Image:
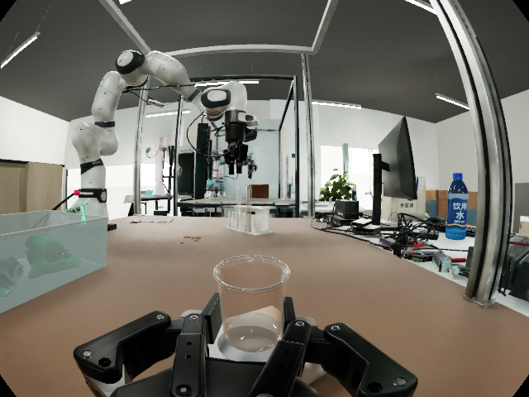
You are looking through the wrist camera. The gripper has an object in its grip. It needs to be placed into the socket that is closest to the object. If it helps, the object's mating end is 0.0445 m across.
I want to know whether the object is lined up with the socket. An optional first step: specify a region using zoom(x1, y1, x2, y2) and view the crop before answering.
zoom(150, 227, 320, 397)
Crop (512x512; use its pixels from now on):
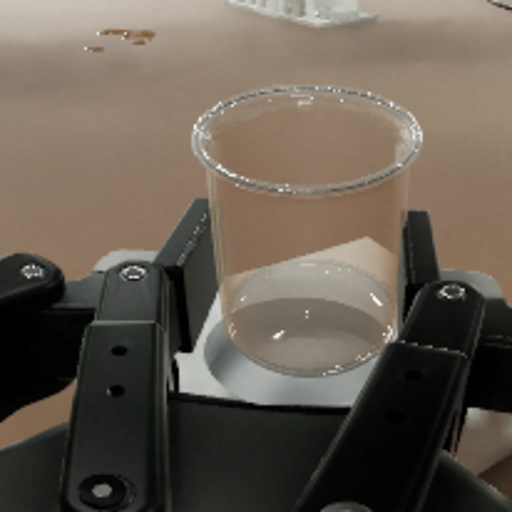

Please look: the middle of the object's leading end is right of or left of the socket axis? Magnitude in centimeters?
Right, 0.3 cm

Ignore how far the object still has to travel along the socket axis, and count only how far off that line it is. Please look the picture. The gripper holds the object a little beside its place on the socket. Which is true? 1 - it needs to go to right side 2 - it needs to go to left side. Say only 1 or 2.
2

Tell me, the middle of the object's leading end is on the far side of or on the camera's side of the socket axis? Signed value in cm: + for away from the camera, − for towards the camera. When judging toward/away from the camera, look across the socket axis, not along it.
0.0

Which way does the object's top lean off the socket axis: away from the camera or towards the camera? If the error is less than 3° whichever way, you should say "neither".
Towards

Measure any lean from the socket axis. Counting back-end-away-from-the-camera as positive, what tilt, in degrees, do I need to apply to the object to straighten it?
8 degrees

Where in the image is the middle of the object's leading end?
(310, 323)

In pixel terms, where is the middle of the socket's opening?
(298, 347)

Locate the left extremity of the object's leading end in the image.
(228, 322)

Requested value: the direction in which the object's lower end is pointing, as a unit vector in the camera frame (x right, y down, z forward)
[-0.01, 0.99, 0.16]

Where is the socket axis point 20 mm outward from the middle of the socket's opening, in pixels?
(297, 288)

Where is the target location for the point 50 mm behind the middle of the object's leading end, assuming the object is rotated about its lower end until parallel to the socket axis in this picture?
(309, 150)

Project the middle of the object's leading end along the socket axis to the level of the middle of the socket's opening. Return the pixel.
(311, 346)

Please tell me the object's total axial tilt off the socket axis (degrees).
8°
